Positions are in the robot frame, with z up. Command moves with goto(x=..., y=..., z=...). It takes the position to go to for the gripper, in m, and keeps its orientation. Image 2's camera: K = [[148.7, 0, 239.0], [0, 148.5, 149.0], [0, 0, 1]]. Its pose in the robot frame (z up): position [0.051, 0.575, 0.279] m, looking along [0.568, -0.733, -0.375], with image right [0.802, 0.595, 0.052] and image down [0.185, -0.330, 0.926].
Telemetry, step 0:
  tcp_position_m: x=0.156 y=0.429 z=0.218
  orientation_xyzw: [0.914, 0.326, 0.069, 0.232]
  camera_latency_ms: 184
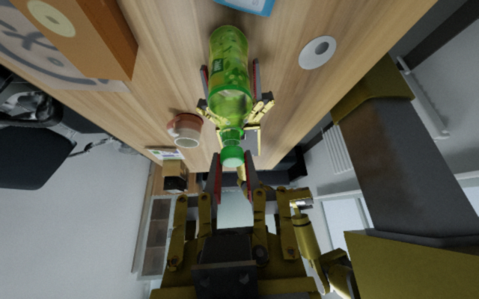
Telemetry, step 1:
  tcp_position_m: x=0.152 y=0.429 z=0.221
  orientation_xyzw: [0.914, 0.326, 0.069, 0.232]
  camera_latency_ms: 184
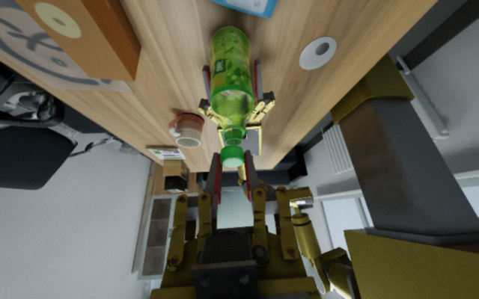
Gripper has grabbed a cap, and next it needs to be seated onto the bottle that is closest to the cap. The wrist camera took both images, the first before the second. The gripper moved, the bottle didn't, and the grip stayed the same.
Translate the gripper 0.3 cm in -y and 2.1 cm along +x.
goto(x=0.173, y=0.426, z=0.221)

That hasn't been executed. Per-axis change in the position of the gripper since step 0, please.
x=-0.004 y=0.000 z=0.003

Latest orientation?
[0.914, 0.326, 0.069, 0.232]
